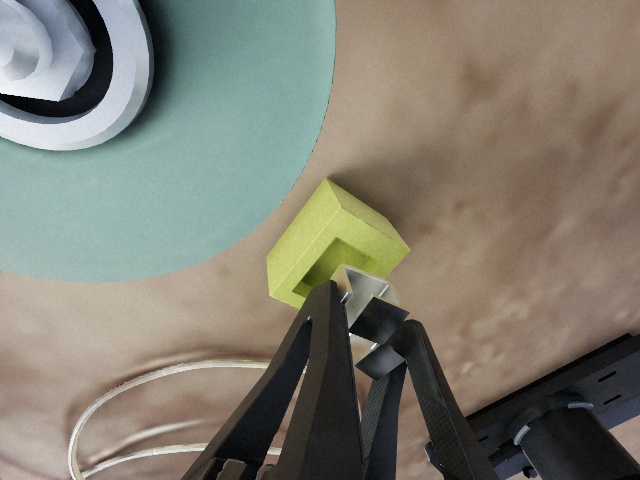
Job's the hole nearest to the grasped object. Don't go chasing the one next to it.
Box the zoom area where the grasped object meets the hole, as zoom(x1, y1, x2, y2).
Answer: zoom(270, 210, 420, 360)
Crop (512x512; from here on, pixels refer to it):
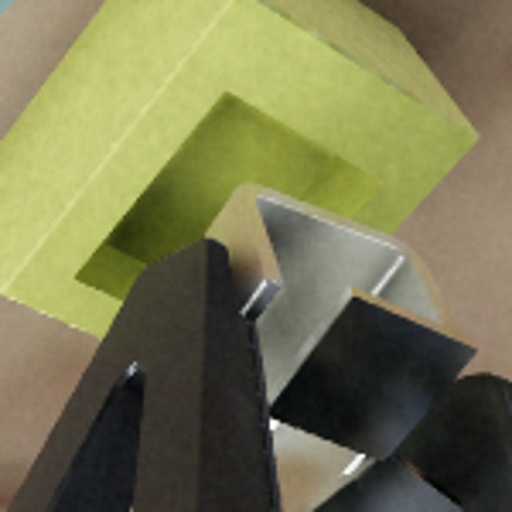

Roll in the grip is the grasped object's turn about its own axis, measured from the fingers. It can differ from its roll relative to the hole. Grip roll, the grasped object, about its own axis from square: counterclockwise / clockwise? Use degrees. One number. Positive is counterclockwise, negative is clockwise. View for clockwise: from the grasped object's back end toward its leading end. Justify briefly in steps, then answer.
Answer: Across its leading end, its midline runs from (167, 279) to (338, 337)
Square in the fingers, that would run from (174, 270) to (331, 345)
So it's rolled about 7° counterclockwise
Answer: 7

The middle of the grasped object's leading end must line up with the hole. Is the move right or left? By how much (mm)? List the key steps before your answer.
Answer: Leading end at (255, 309), hole at (228, 230)
Gap along the axis ≈ 16.5 mm
Pushed straight in, it lands at (225, 227)
Its miss has a component of 1.5 px left
Scale that way ≈ 7.64 px/mm
Offset = 1.5 / 7.64 = 0.2 mm
Answer: 0.2 mm right

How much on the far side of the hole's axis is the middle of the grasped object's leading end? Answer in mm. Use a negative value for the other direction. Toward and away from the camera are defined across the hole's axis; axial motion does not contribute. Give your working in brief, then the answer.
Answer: Leading end at (255, 309), hole at (228, 230)
Gap along the axis ≈ 16.5 mm
Pushed straight in, it lands at (225, 227)
Its miss has a component of 3.4 px towards the camera
Scale that way ≈ 6.01 px/mm
Offset = 3.4 / 6.01 = 0.6 mm
Answer: -0.6

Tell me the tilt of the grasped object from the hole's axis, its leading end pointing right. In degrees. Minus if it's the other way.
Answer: 2

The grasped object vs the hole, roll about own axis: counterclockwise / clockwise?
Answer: Counterclockwise

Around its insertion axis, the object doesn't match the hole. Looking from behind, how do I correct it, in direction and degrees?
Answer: Clockwise by 8°

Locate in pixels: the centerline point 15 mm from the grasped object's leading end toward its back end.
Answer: (283, 401)

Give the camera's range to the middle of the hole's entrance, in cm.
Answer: 15.7 cm

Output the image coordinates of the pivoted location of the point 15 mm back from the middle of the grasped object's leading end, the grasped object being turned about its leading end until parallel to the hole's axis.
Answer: (288, 399)
